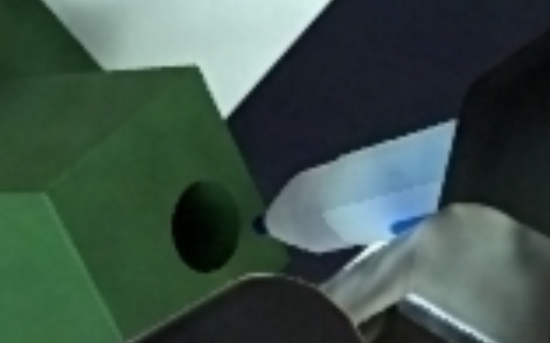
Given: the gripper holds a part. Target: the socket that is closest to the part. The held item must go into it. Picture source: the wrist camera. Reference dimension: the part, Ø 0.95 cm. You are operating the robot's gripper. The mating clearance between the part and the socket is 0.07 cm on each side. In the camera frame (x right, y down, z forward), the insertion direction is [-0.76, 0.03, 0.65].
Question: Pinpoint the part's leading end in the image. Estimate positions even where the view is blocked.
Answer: (259, 226)
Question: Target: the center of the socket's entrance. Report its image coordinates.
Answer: (206, 226)
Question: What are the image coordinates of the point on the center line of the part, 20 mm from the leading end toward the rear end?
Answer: (349, 201)
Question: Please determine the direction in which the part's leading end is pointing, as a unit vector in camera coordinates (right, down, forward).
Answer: [-0.53, 0.17, 0.83]
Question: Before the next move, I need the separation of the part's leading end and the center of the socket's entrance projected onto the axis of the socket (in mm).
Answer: 11.2
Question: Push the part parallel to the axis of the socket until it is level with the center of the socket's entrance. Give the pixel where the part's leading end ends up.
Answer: (190, 225)
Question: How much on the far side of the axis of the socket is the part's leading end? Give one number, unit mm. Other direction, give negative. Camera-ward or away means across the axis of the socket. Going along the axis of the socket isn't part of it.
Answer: -2.5
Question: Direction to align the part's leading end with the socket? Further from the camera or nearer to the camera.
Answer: further
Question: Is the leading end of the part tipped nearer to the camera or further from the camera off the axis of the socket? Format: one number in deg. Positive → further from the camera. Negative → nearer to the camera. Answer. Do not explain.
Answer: +17
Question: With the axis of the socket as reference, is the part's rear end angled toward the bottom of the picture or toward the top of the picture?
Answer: up
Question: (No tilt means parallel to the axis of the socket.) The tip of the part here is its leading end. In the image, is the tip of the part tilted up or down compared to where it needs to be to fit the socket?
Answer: down
